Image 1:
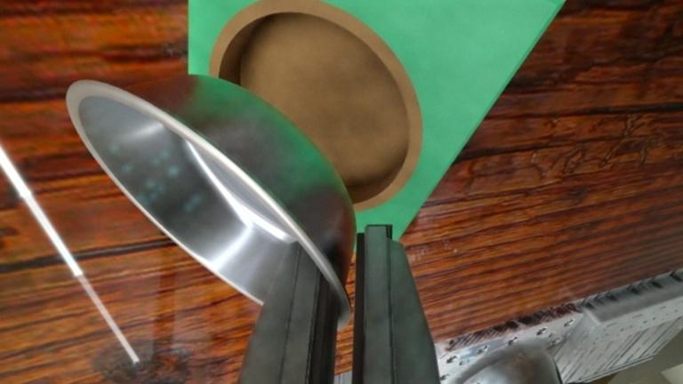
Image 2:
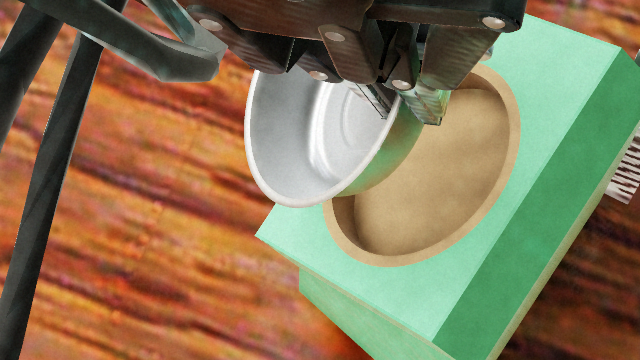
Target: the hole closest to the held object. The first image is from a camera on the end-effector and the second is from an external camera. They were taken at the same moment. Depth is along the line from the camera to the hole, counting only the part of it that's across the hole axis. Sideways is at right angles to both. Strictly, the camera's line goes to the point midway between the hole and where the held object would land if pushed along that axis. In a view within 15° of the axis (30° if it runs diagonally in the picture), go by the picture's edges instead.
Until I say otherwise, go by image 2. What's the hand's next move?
Tilt the held object's back end 15° up in the image and 4° closer to the camera, pivoting on its leading end. Shift the held object 4 mm down in the image and 1 mm farther from the camera. Then guide it straight in.
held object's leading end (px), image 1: (266, 169)
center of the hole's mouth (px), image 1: (307, 124)
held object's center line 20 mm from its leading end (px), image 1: (212, 225)
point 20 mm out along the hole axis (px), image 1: (276, 156)
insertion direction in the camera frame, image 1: [0.37, -0.59, 0.71]
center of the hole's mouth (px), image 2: (417, 160)
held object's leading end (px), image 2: (375, 106)
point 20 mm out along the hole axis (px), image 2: (383, 130)
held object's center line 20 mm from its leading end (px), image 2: (326, 86)
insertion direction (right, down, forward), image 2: [0.58, 0.46, 0.68]
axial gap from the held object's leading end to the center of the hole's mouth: 30 mm
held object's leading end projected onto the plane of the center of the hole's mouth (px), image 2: (428, 152)
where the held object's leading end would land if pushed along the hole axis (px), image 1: (315, 117)
